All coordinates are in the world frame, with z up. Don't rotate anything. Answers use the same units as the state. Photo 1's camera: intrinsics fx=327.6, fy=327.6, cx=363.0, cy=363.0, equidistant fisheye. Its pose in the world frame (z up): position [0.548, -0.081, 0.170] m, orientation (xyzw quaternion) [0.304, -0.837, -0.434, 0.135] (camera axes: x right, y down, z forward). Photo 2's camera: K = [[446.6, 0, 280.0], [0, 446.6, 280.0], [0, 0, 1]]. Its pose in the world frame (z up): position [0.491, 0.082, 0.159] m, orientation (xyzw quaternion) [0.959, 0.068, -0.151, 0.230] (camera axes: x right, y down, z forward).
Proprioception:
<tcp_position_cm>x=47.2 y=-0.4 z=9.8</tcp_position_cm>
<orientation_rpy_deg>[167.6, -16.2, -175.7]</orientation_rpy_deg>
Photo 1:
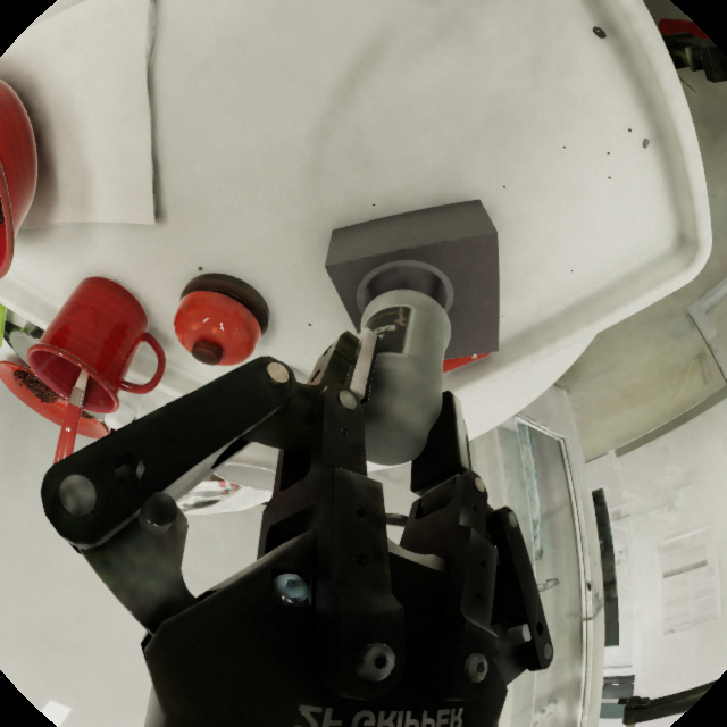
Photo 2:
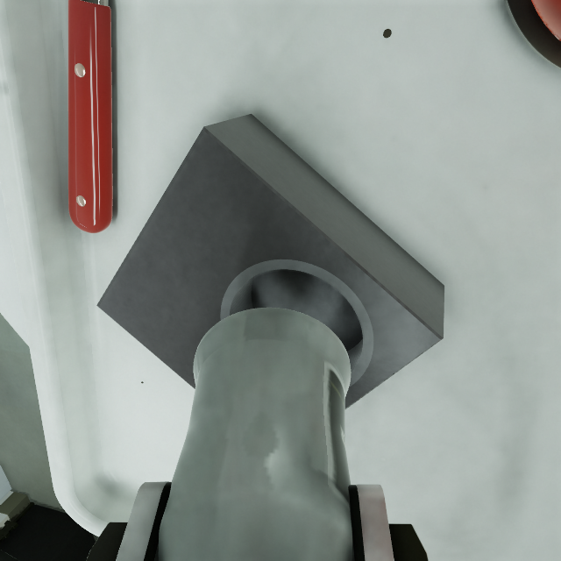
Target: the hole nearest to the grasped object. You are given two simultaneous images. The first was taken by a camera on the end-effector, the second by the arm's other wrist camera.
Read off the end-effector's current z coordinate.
9.8

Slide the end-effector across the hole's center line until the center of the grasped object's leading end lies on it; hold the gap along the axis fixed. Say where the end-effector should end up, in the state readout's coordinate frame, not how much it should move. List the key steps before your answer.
Now at x=47.2 y=-0.4 z=9.8
Move by x=0.0 y=-0.1 z=0.0
x: 47.2 + 0.0 = 47.2
y: -0.4 - 0.1 = -0.5
z: 9.8 + 0.0 = 9.8
Answer: x=47.2 y=-0.5 z=9.8

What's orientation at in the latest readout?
[167.6, -16.2, -175.7]

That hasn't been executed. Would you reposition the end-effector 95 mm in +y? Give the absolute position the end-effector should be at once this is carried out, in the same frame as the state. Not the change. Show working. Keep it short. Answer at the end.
Now at x=47.2 y=-0.4 z=9.8
Move by x=0.0 y=9.5 z=0.0
x: 47.2 + 0.0 = 47.2
y: -0.4 + 9.5 = 9.1
z: 9.8 + 0.0 = 9.8
Answer: x=47.2 y=9.1 z=9.8
